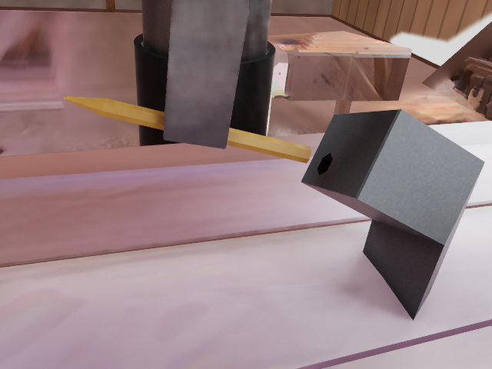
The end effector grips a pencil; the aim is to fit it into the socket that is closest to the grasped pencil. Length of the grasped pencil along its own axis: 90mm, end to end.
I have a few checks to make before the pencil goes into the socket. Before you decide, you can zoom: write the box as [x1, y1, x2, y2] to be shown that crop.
[230, 90, 340, 200]
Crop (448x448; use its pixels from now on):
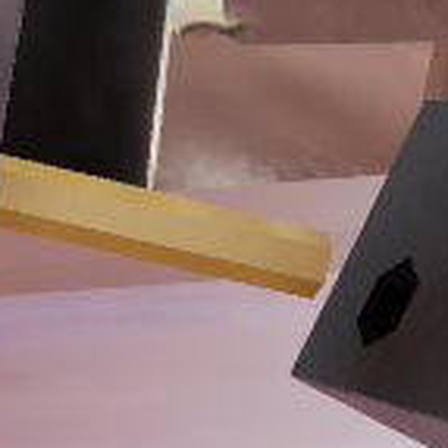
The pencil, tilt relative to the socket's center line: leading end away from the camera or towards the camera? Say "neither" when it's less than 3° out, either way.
towards
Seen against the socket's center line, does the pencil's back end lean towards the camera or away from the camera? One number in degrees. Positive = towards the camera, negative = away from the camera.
-6
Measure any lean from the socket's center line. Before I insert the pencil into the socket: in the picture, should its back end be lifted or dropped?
Lifted
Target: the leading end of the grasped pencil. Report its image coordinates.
(320, 265)
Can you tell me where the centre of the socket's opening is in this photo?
(386, 302)
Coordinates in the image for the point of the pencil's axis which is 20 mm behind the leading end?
(113, 217)
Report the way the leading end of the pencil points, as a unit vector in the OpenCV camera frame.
[0.97, 0.21, 0.14]
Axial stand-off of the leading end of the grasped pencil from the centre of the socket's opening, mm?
7.4 mm
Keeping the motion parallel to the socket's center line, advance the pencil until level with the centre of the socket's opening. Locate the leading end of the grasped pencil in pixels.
(385, 301)
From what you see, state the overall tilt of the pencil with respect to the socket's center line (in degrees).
16°
